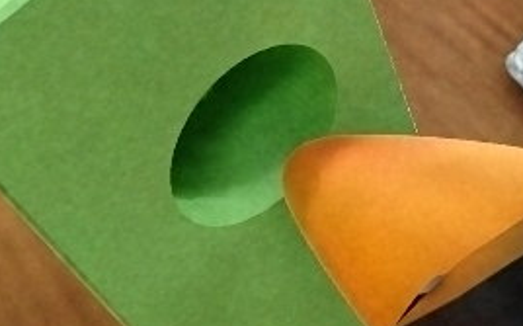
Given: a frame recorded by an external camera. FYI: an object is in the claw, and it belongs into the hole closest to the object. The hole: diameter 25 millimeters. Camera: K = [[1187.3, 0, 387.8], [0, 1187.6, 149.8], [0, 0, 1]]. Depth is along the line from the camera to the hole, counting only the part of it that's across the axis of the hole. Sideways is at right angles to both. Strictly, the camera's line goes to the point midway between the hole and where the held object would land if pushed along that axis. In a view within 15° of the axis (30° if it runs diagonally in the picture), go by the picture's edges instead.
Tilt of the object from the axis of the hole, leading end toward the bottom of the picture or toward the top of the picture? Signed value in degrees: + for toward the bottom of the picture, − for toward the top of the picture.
8
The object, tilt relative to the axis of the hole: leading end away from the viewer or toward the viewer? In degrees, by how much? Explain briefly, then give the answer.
If it were straight, the object would be seen about 55° from end-on
It's seen about 56° from end-on
Its tail end leans 56 - 55 = 1° away from the viewer, so its leading end points toward the viewer
So: 1° toward
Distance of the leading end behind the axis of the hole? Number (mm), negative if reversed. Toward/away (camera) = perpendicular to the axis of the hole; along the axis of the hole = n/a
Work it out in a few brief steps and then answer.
Leading end at (292, 162), hole at (257, 137)
Gap along the axis ≈ 4.0 mm
Pushed straight in, it lands at (271, 145)
Its miss has a component of 15.3 px away from the viewer
Scale that way ≈ 5.01 px/mm
Offset = 15.3 / 5.01 = 3.1 mm
So: 3.1
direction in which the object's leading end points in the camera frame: [-0.76, -0.40, 0.51]
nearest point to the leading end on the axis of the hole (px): (279, 155)
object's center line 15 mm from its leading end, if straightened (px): (377, 231)
